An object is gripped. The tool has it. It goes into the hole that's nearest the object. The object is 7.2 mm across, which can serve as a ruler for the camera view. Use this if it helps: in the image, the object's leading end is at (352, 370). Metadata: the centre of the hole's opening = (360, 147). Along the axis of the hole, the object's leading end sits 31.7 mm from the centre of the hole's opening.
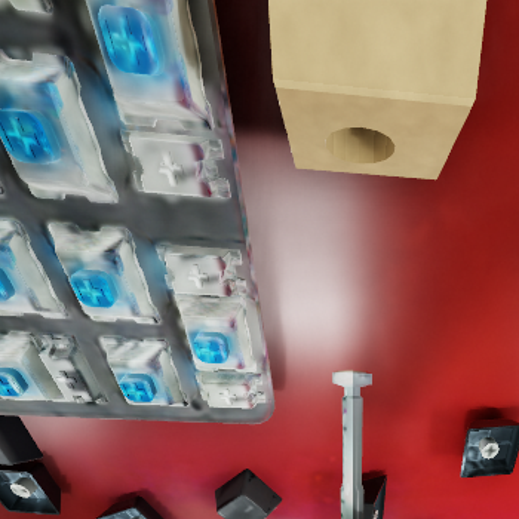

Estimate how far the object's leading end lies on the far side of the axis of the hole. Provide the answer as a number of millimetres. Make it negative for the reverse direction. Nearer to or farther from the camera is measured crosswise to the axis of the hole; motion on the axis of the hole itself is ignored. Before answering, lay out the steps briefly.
Leading end at (352, 370), hole at (360, 147)
Gap along the axis ≈ 31.7 mm
Pushed straight in, it lands at (355, 113)
Its miss has a component of 33.4 px closer to the camera
Scale that way ≈ 3.77 px/mm
Offset = 33.4 / 3.77 = 8.9 mm
So: -8.9

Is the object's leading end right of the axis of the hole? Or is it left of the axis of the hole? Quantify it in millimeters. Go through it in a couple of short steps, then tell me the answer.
Leading end at (352, 370), hole at (360, 147)
Gap along the axis ≈ 31.7 mm
Pushed straight in, it lands at (355, 113)
Its miss has a component of 5.6 px left
Scale that way ≈ 6.75 px/mm
Offset = 5.6 / 6.75 = 0.8 mm
So: Left, 0.8 mm

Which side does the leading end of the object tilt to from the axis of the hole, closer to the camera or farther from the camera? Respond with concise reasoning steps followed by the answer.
If it were straight, the object would be seen about 91° from end-on
It's seen about 88° from end-on
Its rear end leans 91 - 88 = 3° closer to the camera, so its leading end points farther from the camera
So: Farther
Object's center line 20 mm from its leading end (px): (350, 482)
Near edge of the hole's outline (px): (360, 127)
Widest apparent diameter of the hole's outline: 69 px
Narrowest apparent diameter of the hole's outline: 36 px
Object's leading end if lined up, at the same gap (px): (357, 370)
